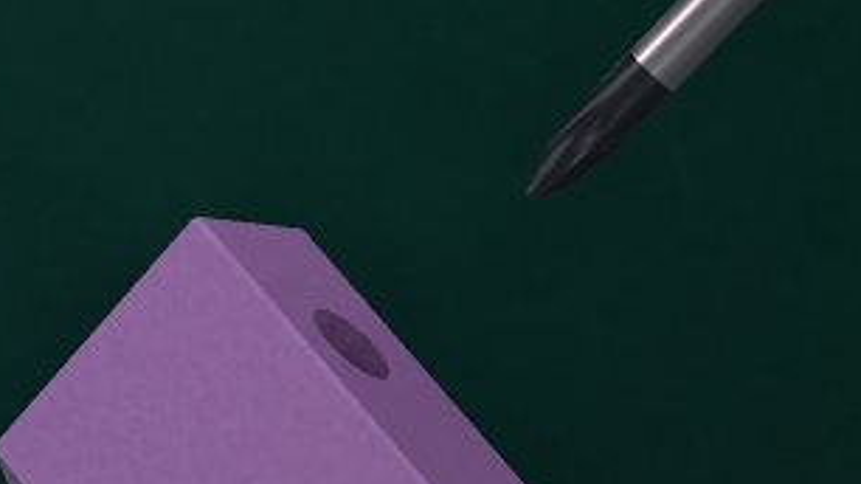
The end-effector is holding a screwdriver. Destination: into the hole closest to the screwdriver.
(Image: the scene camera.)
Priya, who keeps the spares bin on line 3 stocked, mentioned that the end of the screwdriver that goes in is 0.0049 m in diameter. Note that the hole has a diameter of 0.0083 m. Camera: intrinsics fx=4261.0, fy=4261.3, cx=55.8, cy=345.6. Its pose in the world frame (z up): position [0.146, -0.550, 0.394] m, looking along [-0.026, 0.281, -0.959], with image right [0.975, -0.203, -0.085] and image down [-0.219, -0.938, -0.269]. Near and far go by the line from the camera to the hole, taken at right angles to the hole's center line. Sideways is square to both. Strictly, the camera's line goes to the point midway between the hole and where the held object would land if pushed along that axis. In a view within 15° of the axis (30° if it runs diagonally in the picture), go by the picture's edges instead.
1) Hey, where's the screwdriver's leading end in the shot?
(530, 195)

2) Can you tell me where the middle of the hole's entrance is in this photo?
(351, 343)

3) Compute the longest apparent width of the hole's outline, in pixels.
99

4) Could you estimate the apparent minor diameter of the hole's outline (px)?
31

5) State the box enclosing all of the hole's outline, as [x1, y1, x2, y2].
[313, 308, 389, 379]

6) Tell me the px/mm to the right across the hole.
12.0

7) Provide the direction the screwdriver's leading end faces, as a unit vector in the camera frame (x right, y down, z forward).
[-0.67, 0.70, 0.24]

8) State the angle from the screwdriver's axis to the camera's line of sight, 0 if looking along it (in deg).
82

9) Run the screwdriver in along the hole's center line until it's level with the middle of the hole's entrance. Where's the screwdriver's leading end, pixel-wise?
(366, 375)

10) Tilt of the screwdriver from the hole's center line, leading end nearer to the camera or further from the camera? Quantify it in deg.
7° nearer

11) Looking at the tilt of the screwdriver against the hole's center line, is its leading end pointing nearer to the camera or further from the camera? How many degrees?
7° nearer

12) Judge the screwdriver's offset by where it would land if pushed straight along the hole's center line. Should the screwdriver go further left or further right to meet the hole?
left

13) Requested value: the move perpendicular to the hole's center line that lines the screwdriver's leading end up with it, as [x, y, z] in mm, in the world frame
[-0.5, 3.6, -2.4]

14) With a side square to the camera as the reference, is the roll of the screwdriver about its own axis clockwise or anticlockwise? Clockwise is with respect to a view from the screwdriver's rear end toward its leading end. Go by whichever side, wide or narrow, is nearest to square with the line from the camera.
clockwise

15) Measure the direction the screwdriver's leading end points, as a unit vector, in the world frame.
[-0.81, -0.46, -0.36]

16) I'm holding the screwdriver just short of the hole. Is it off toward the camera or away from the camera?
It's off toward the camera.

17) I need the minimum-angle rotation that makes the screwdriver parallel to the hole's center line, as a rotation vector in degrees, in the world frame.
[3, -7, 0]

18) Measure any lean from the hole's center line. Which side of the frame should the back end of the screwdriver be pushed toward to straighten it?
Left

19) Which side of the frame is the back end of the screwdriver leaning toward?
Right
